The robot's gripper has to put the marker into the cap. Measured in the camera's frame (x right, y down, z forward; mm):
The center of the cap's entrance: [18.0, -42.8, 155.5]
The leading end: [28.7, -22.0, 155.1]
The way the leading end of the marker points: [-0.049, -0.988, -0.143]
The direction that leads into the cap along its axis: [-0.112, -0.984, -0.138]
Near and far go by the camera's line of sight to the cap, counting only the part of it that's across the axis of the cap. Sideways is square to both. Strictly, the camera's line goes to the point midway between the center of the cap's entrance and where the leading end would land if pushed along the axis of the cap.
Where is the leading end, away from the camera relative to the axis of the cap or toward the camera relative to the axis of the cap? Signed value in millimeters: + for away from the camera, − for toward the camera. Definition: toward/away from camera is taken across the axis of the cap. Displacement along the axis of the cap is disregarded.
-2.0
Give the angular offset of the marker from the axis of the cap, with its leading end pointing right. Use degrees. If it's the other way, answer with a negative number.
4
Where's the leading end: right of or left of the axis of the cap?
Right
